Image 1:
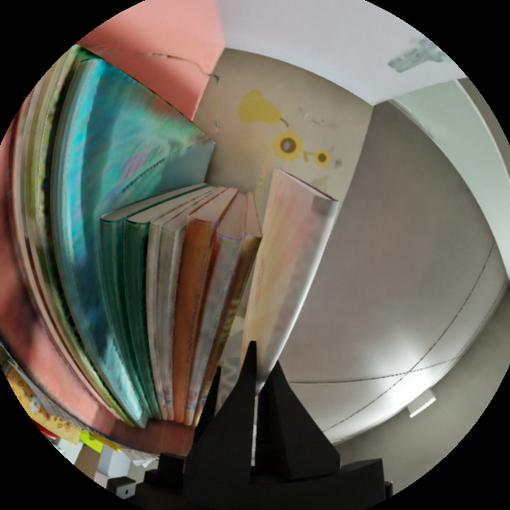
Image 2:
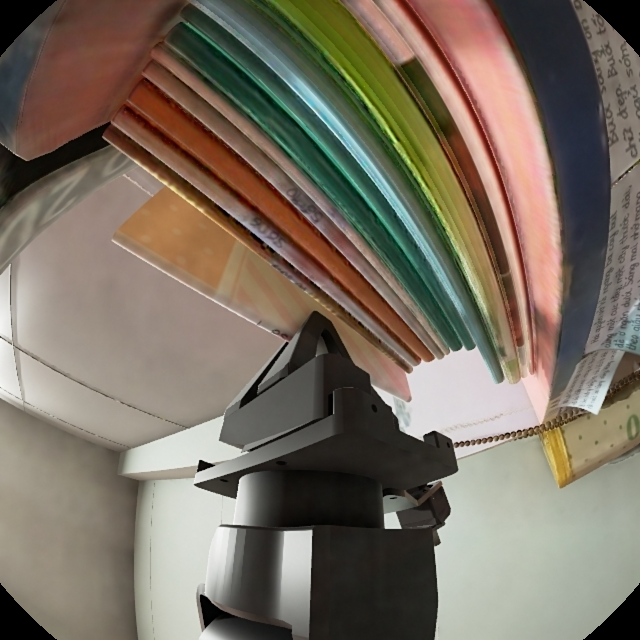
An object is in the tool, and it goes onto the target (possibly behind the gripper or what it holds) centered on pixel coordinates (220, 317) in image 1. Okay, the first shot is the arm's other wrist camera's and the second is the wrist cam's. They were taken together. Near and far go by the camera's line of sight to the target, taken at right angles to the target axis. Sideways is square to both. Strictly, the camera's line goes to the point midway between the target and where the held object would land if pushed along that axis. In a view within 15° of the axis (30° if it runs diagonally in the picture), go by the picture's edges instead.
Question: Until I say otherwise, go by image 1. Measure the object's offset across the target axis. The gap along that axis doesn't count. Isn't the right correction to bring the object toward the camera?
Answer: No

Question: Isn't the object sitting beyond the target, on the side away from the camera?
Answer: No

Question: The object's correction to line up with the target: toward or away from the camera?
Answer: Away

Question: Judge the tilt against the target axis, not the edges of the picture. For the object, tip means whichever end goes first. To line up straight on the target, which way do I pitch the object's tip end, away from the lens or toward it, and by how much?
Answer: Toward the lens, 8°

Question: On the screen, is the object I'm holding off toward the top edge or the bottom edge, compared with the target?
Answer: top

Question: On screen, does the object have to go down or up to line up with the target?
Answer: Down

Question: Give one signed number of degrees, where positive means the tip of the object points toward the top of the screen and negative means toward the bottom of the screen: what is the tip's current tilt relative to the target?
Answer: -4

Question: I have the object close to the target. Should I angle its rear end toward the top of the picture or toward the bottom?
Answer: Bottom

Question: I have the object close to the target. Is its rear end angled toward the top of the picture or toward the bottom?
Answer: Top
